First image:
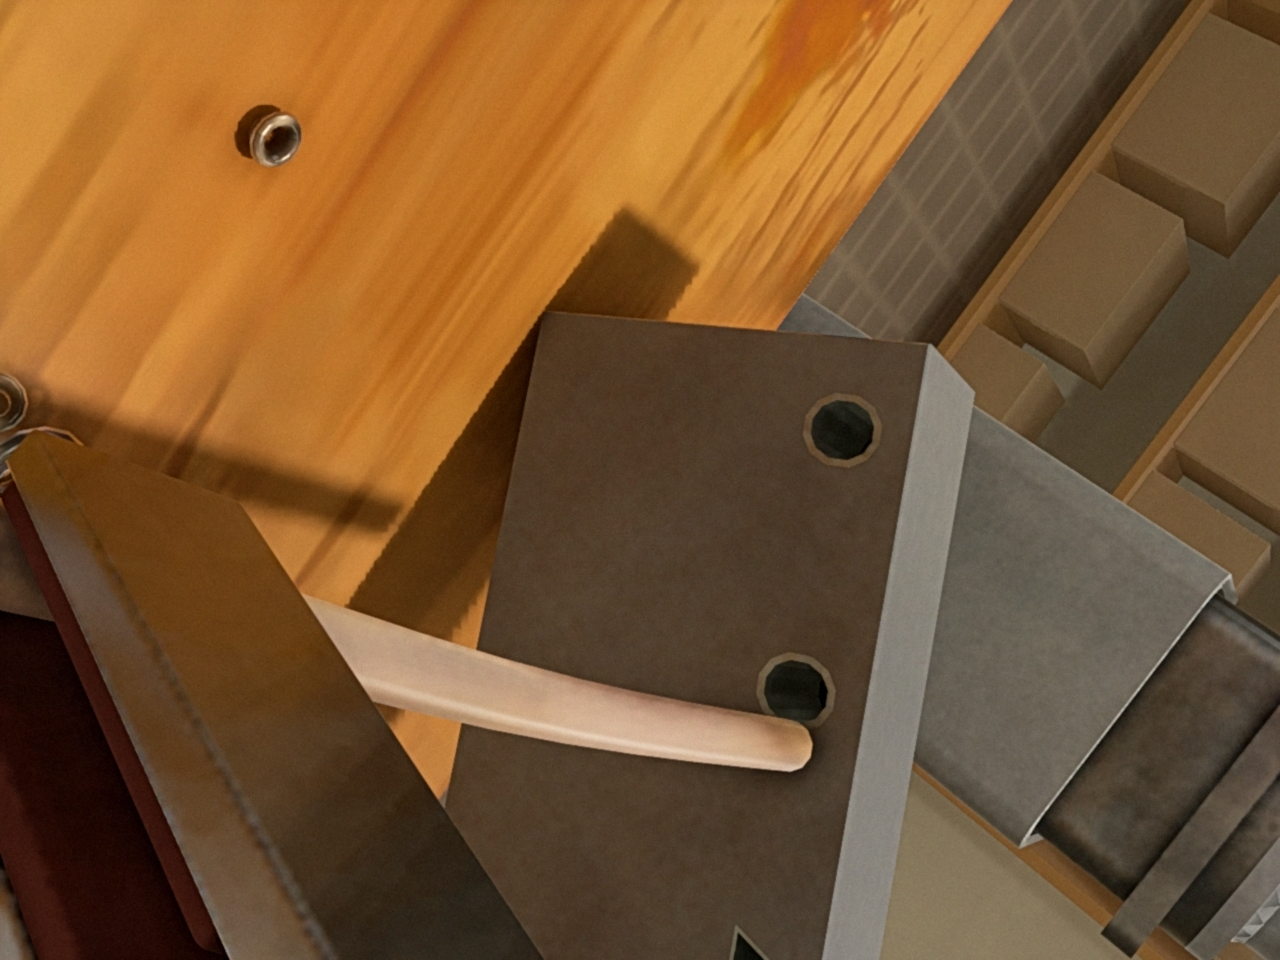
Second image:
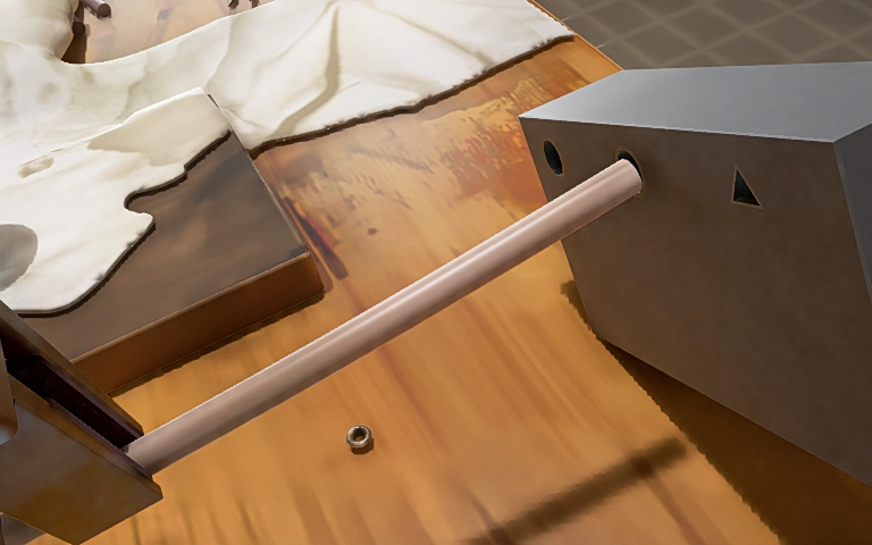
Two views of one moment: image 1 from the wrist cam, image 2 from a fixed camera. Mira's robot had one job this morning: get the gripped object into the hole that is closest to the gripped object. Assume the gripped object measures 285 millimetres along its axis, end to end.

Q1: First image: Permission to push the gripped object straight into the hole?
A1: No. Tilt the gripped object's back end 3° toward the bottom of the picture and 5° nearer to the camera, pivoting on its leading end. Move the gripped object 9 mm toward the top of the picture. Then guide it straight in.
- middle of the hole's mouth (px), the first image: (795, 691)
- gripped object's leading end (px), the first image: (789, 745)
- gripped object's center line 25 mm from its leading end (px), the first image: (724, 736)
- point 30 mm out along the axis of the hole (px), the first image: (733, 686)
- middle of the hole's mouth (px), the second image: (630, 171)
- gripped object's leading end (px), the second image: (632, 174)
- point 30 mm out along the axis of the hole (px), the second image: (527, 219)
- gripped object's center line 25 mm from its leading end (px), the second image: (546, 224)
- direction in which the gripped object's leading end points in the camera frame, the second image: [0.86, -0.49, 0.13]
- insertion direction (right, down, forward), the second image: [0.89, -0.42, 0.20]
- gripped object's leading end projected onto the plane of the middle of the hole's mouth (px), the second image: (646, 168)
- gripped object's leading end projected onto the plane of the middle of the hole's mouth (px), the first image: (796, 745)
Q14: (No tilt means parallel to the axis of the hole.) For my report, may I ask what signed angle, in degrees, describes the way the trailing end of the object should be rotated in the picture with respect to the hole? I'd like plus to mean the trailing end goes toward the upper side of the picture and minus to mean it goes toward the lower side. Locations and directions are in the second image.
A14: +5°
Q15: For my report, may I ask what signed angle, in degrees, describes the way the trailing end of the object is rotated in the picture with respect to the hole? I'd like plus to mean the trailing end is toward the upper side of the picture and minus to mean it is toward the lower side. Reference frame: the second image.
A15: -5°
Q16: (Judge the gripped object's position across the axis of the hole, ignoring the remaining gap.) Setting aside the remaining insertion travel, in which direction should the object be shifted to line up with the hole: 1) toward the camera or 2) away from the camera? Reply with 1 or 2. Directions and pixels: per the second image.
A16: 2
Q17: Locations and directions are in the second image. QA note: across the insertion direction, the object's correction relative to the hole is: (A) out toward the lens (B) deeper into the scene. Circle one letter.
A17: B
